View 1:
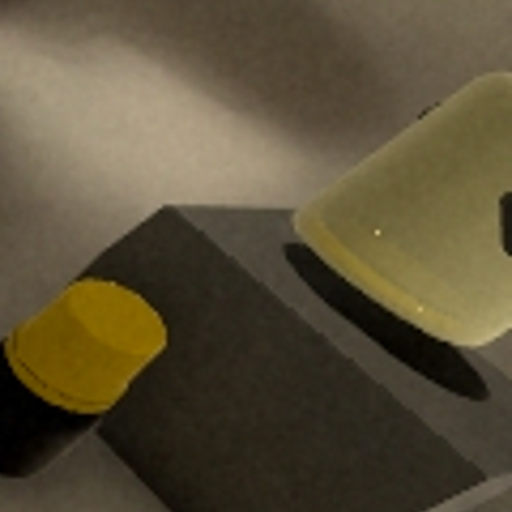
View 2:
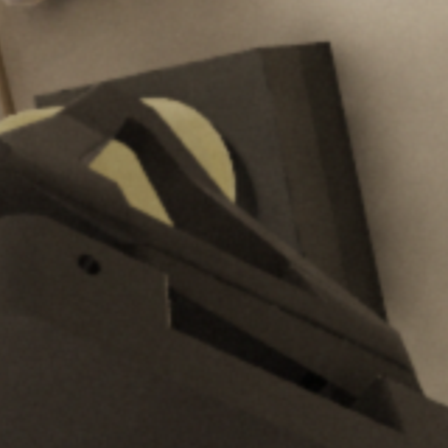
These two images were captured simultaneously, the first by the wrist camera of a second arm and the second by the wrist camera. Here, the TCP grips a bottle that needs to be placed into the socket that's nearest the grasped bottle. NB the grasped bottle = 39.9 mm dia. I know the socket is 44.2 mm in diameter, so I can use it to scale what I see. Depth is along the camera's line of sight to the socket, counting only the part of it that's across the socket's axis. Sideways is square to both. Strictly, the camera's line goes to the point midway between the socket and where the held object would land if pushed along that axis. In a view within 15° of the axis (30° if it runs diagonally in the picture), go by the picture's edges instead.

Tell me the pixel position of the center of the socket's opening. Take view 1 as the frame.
(382, 317)
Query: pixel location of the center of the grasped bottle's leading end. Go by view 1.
(377, 280)
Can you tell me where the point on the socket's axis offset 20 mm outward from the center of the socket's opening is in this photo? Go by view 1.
(470, 263)
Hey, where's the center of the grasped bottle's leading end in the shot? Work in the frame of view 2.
(166, 181)
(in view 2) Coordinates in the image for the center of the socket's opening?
(178, 206)
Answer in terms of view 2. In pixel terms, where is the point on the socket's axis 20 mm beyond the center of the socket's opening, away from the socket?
(130, 222)
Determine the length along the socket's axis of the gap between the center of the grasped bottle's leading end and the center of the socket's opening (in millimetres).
5.2 mm
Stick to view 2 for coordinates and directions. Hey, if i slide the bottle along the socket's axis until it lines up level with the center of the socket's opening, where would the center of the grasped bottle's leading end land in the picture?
(178, 178)
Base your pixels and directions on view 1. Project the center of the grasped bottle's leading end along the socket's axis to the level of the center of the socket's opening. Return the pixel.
(355, 293)
